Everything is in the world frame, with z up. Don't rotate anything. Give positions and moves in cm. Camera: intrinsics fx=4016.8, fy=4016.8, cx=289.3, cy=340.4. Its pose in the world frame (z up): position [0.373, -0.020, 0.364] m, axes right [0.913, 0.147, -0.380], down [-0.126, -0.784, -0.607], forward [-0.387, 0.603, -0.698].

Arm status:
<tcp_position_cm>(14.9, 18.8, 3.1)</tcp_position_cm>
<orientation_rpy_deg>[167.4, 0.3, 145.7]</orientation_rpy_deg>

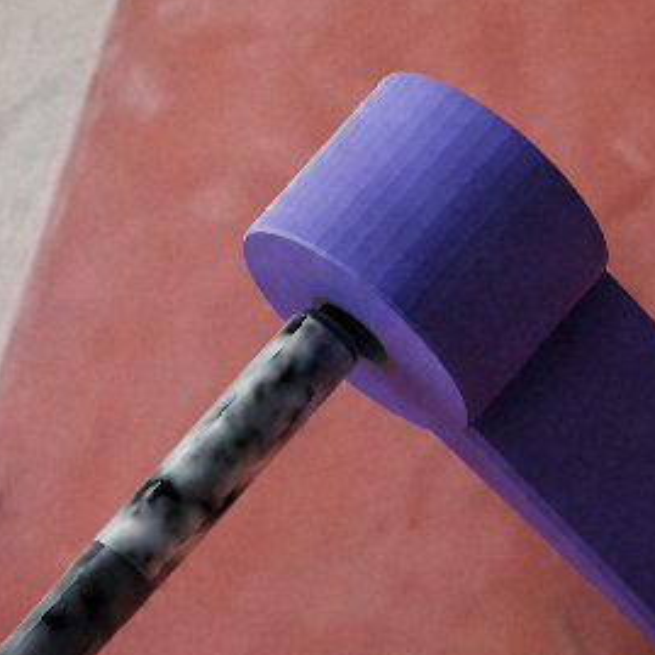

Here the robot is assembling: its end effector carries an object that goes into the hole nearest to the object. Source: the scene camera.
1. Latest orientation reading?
[167.4, 0.3, 145.7]
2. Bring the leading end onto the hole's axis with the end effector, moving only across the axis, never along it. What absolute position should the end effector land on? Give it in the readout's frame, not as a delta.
(15.1, 18.7, 3.0)
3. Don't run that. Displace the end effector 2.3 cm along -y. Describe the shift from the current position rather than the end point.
(0.0, -2.3, 0.0)
